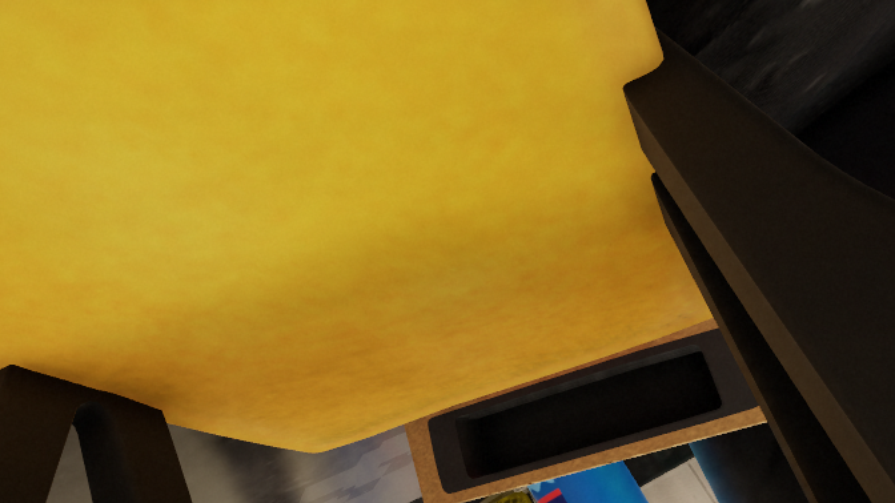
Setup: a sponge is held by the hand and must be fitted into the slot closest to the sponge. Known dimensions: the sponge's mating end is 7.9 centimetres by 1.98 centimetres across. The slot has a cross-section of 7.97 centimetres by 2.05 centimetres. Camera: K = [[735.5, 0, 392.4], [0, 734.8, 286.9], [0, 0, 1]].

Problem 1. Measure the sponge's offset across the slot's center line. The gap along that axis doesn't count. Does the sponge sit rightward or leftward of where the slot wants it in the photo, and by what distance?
Rightward, 8.7 mm
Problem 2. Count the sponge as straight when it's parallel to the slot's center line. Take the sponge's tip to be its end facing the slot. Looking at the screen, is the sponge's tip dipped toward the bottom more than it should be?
Yes
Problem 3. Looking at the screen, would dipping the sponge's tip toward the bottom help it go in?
No
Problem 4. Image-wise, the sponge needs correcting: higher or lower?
Lower
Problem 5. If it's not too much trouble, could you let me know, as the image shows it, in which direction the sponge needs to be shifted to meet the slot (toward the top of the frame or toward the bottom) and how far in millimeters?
Toward the bottom of the frame, 10.6 mm
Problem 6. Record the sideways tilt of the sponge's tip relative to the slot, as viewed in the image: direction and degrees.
Right, 3°
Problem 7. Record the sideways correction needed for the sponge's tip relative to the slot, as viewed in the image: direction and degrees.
Left, 3°
